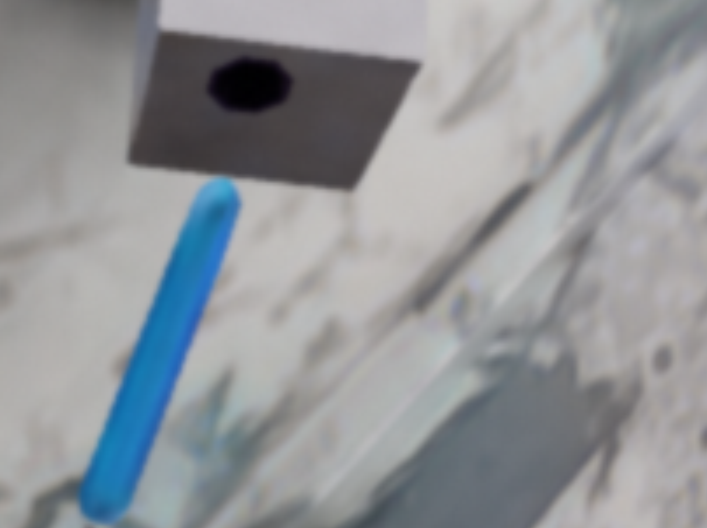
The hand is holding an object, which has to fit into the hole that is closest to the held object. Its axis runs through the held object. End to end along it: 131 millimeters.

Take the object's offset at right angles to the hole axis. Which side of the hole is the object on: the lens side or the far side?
the far side

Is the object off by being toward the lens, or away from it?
Away from the lens, 1.6 mm.

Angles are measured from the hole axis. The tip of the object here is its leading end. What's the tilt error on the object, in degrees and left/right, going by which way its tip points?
16° right

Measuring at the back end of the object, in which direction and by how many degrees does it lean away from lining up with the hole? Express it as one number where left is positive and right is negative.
+16°

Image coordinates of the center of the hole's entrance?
(249, 86)

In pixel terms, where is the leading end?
(225, 184)

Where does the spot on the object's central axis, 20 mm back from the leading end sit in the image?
(168, 331)

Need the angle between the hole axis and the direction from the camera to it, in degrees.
53

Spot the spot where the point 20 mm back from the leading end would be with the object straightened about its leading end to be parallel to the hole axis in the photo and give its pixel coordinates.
(216, 341)

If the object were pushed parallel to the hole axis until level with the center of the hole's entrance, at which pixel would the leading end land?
(230, 94)
